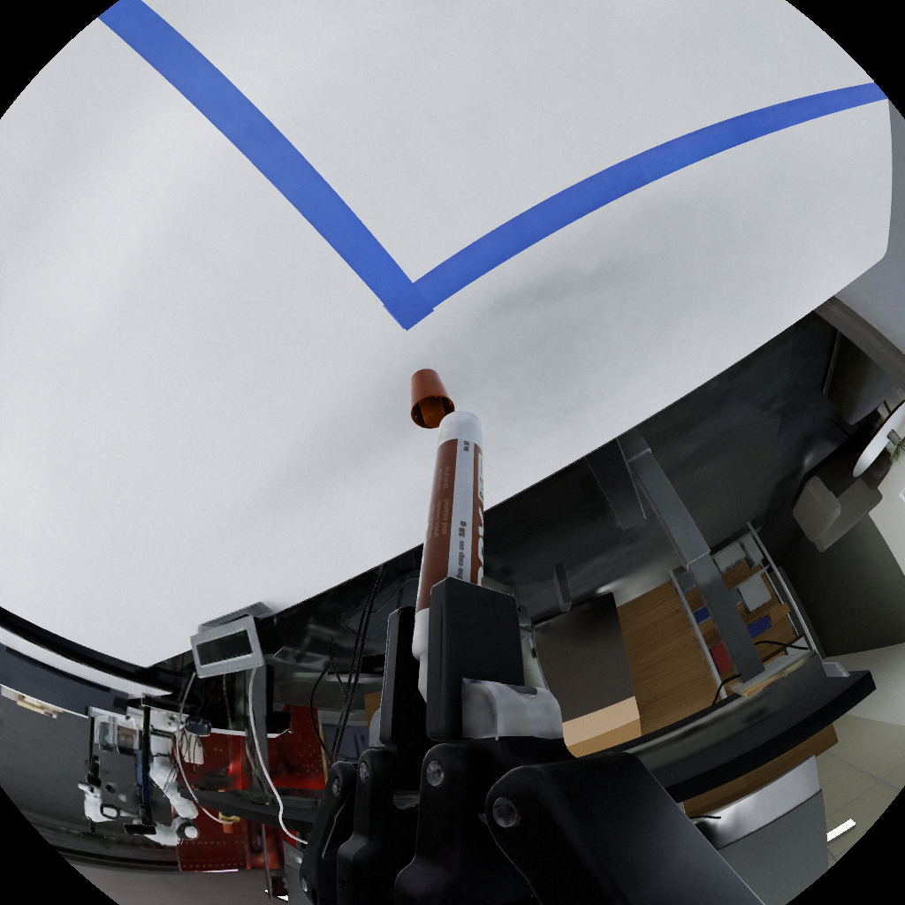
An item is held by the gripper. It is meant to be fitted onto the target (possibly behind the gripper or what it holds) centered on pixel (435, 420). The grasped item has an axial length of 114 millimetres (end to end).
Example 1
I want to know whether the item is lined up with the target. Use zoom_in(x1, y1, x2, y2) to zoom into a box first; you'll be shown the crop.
zoom_in(390, 370, 520, 500)
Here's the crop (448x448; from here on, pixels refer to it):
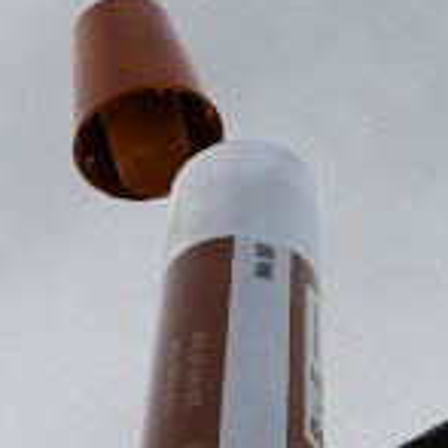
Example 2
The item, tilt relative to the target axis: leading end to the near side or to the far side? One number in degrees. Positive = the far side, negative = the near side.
9
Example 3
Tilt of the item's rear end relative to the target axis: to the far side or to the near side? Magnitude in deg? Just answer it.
near side, 9 degrees
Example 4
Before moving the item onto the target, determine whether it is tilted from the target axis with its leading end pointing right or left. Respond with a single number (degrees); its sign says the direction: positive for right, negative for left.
13
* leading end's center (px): [247, 200]
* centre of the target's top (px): [156, 172]
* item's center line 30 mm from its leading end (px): [235, 384]
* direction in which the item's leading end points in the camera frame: [0.06, -0.65, 0.76]
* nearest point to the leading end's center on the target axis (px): [169, 224]
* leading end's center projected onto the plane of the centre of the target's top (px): [230, 149]
